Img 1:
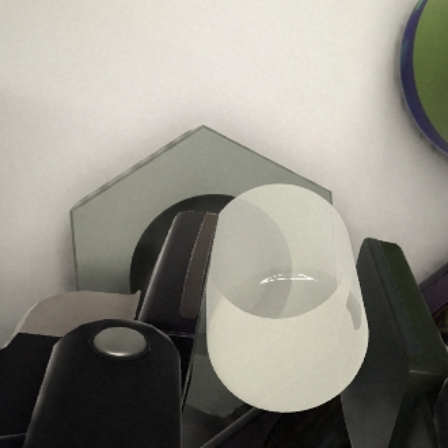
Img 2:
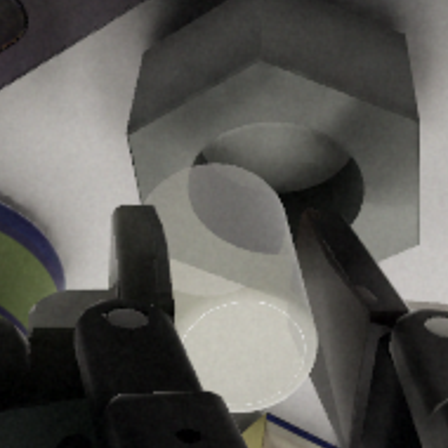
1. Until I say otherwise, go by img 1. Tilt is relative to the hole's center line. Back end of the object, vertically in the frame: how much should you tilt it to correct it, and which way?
12°, up
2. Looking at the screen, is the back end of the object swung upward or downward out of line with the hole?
downward
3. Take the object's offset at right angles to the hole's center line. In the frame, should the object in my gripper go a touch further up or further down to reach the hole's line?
down
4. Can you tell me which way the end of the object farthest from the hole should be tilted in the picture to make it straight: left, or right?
Right
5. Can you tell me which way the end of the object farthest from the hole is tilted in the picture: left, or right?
Left
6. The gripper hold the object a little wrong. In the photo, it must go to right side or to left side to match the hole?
Left side
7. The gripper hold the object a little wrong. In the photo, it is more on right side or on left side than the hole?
Right side
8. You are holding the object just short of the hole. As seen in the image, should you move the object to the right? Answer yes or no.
No
